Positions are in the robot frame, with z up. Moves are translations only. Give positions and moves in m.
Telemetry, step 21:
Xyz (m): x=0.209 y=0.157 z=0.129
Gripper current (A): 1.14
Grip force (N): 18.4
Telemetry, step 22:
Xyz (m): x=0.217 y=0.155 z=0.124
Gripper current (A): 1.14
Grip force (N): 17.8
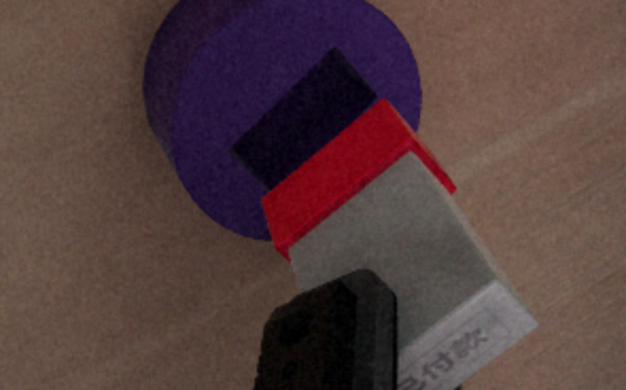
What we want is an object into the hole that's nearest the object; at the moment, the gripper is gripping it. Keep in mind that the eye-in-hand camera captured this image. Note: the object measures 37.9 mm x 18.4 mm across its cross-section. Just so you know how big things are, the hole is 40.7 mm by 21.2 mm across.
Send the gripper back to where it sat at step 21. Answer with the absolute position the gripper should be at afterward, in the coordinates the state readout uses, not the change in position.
x=0.209 y=0.157 z=0.129

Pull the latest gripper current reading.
1.14 A

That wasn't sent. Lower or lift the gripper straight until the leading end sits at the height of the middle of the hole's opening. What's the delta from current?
x=0.000 y=0.000 z=-0.035
